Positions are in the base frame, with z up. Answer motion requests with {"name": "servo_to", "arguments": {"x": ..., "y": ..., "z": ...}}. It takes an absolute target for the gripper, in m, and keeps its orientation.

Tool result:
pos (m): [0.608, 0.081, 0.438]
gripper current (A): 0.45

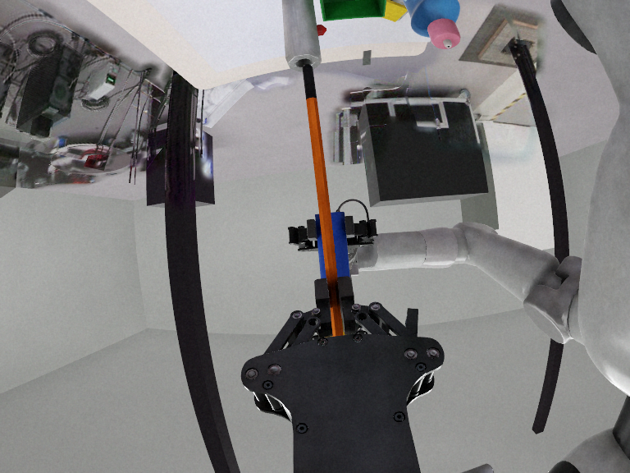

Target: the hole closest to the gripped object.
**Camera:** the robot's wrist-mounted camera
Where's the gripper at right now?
[0.608, 0.081, 0.438]
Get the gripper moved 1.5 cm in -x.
{"name": "servo_to", "arguments": {"x": 0.593, "y": 0.081, "z": 0.438}}
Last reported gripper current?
0.45 A
